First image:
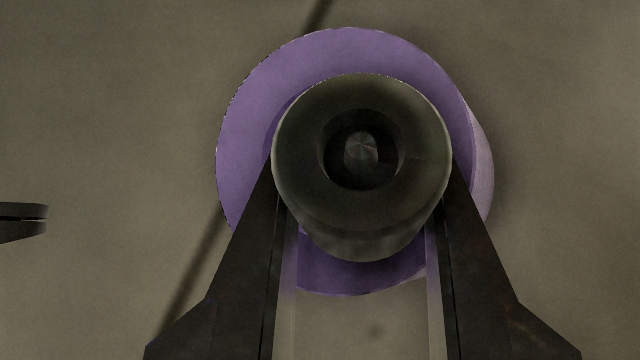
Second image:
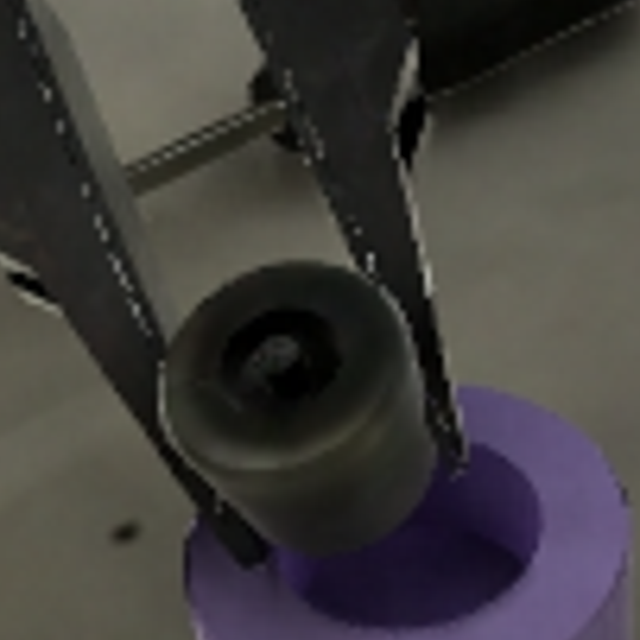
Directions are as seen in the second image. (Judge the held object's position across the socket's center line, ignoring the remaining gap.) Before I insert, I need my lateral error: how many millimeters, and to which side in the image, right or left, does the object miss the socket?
5.3 mm, left

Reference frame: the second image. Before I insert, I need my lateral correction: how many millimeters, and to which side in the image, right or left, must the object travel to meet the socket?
5.3 mm, right

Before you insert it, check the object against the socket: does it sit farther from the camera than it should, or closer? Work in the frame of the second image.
Farther

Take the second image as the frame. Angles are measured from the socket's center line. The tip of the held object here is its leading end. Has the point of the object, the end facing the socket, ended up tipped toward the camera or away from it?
Away from it

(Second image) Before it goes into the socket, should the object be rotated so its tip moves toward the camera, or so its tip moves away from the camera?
It should be rotated so its tip moves toward the camera.

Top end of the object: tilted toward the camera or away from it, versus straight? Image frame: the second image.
Toward

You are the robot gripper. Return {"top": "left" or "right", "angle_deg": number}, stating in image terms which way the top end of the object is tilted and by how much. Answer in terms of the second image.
{"top": "left", "angle_deg": 11}

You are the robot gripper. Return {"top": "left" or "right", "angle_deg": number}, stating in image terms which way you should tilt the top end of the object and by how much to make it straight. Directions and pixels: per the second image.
{"top": "right", "angle_deg": 11}
